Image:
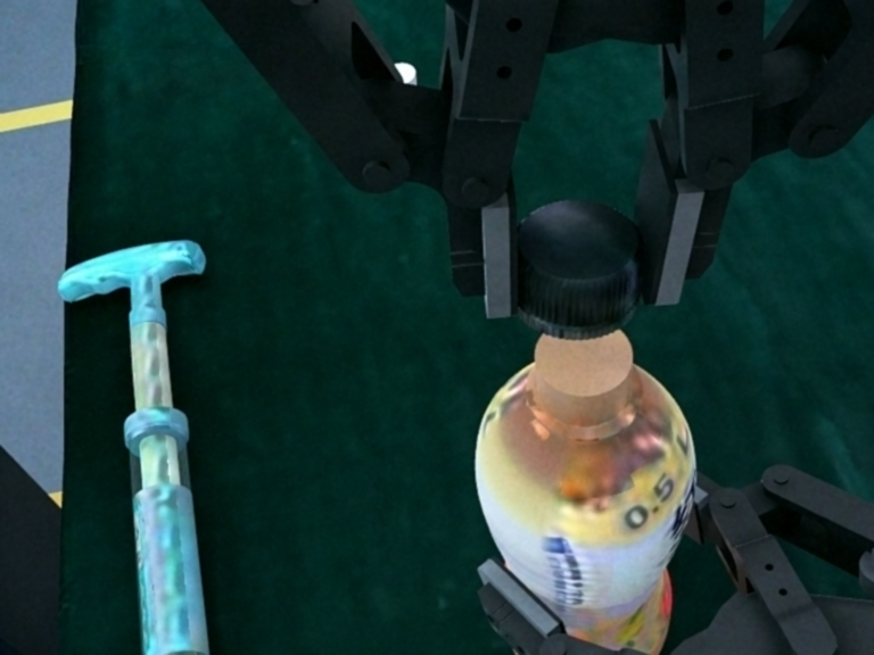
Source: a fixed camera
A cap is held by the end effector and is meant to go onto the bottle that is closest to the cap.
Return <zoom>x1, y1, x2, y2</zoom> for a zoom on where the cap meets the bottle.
<zoom>430, 150, 720, 440</zoom>
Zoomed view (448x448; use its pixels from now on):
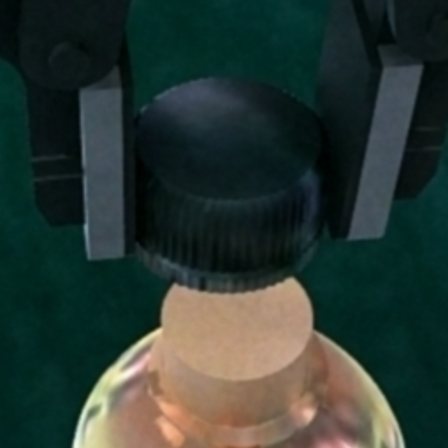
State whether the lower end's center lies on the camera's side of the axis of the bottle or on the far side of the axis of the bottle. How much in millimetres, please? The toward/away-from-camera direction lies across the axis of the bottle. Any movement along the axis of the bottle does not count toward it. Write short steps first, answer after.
Lower end at (223, 221), bottle at (236, 316)
Gap along the axis ≈ 27.4 mm
Pushed straight on, it lands at (224, 323)
Its miss has a component of 6.8 px towards the camera
Scale that way ≈ 5.04 px/mm
Offset = 6.8 / 5.04 = 1.3 mm
=> camera's side, 1.3 mm
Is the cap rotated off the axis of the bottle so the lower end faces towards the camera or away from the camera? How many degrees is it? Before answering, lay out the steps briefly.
If it were straight, the cap would be seen about 38° from end-on
It's seen about 46° from end-on
Its back end leans 46 - 38 = 8° away from the camera, so its lower end points towards the camera
=> towards, 8°
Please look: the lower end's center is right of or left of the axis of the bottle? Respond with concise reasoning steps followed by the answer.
Lower end at (223, 221), bottle at (236, 316)
Gap along the axis ≈ 27.4 mm
Pushed straight on, it lands at (224, 323)
Its miss has a component of 11.5 px left
Scale that way ≈ 6.14 px/mm
Offset = 11.5 / 6.14 = 1.9 mm
=> left
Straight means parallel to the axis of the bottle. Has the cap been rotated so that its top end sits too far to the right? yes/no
yes
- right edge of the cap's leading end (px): (324, 223)
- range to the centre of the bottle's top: 25.8 cm
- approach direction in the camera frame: [0.12, 0.58, 0.80]
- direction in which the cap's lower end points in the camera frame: [0.06, 0.69, 0.72]
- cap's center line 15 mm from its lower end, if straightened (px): (221, 157)
